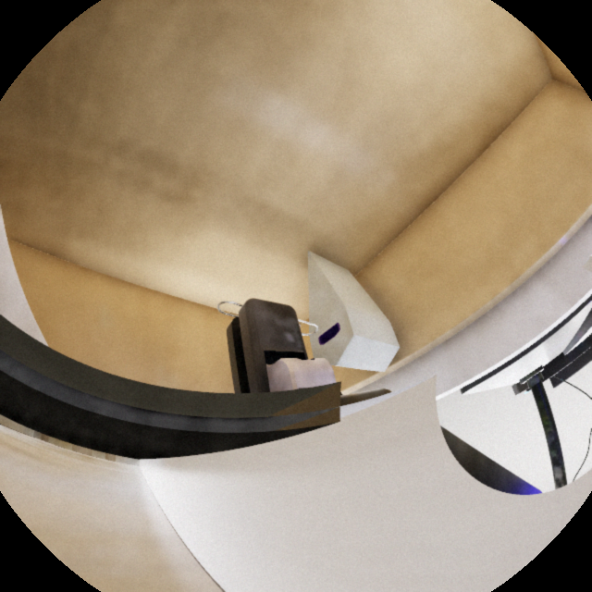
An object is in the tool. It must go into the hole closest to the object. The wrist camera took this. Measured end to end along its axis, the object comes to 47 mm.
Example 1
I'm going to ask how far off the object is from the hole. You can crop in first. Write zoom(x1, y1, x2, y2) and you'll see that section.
zoom(270, 270, 370, 370)
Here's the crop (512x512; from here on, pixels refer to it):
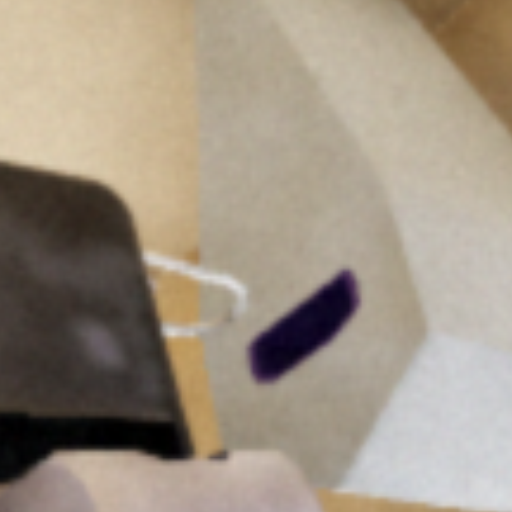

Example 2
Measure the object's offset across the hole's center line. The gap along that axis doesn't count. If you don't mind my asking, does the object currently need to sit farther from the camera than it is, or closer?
farther

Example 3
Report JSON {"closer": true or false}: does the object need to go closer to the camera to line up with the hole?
{"closer": false}
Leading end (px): [237, 317]
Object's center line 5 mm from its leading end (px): [193, 305]
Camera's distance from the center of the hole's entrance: 12.4 cm
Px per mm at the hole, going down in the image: 10.1
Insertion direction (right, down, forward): [0.81, 0.29, 0.51]
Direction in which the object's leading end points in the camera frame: [0.81, 0.30, 0.51]
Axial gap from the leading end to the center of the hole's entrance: 12 mm
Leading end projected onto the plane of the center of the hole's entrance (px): [331, 342]
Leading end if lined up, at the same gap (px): [209, 306]
